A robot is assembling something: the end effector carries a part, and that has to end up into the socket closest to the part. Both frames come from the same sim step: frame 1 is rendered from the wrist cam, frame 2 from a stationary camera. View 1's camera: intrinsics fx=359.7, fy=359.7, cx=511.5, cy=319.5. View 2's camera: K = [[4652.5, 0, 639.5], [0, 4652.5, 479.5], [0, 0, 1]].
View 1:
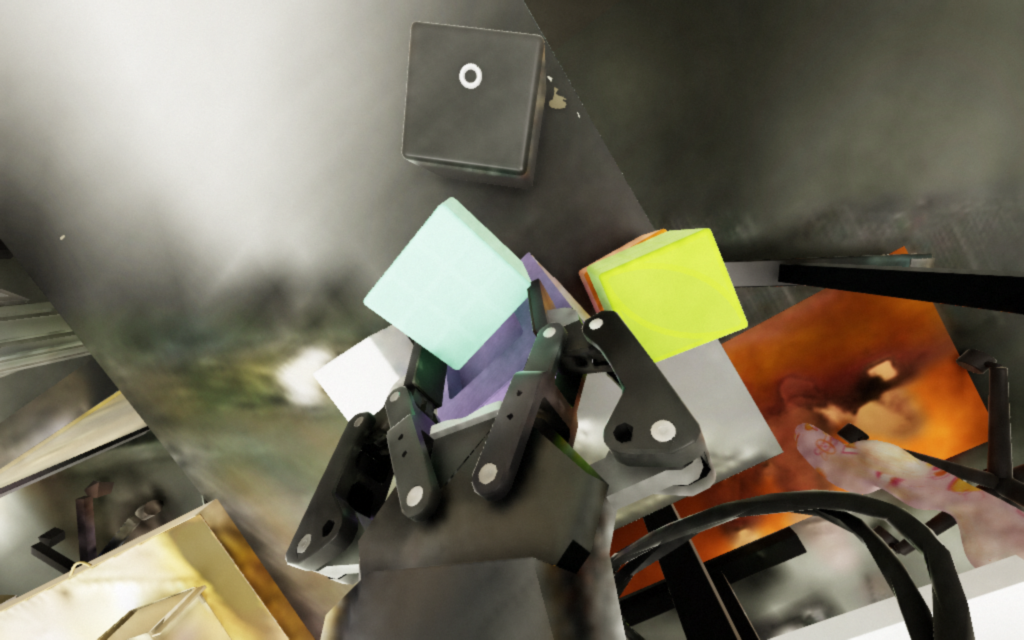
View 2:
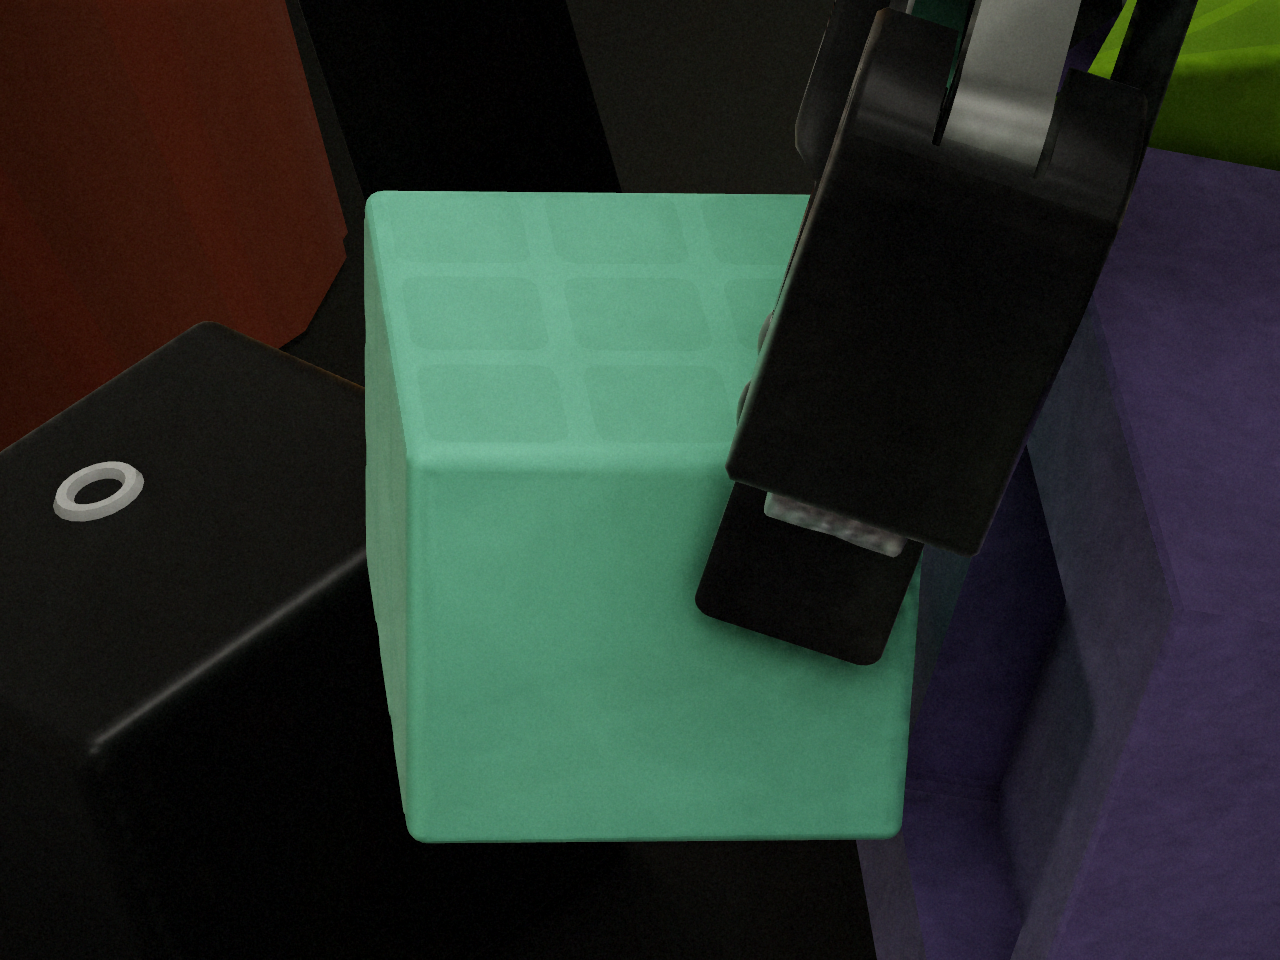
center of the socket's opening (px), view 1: x=478, y=341
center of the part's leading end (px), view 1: x=494, y=313
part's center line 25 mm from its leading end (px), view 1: x=459, y=285
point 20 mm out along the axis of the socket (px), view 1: x=455, y=324
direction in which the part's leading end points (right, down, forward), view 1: [0.74, 0.60, 0.31]
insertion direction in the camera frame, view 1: [0.66, 0.55, 0.51]
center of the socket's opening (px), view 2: x=988, y=756
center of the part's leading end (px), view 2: x=874, y=511
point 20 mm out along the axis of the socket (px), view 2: x=823, y=731
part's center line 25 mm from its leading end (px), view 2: x=666, y=522
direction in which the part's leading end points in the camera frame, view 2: [0.99, -0.05, 0.12]
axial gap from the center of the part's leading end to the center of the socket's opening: 15.2 mm
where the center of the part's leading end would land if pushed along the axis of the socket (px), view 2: x=996, y=531
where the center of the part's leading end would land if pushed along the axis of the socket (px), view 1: x=511, y=327
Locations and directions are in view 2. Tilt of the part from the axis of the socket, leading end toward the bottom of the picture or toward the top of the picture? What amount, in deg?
up, 12.1°
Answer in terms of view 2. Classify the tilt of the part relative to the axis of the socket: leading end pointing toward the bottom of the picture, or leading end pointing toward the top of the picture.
up
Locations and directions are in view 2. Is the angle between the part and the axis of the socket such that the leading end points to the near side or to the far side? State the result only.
near side
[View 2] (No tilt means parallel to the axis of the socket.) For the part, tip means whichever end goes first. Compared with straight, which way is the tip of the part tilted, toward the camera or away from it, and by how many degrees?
Toward the camera, 3.8°
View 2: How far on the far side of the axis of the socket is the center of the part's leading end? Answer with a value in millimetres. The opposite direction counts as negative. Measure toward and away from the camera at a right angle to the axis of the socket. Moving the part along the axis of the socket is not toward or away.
12.2
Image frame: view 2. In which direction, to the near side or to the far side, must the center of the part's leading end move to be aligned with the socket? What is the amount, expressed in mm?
near side, 12.2 mm
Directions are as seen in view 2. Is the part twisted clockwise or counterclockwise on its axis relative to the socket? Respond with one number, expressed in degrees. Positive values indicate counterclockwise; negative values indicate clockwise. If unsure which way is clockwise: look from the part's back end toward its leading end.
0.3
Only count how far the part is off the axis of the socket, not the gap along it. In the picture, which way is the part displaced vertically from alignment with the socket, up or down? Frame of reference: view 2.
Up
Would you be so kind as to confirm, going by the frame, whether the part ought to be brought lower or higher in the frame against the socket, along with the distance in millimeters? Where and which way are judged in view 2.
Lower, 26.5 mm
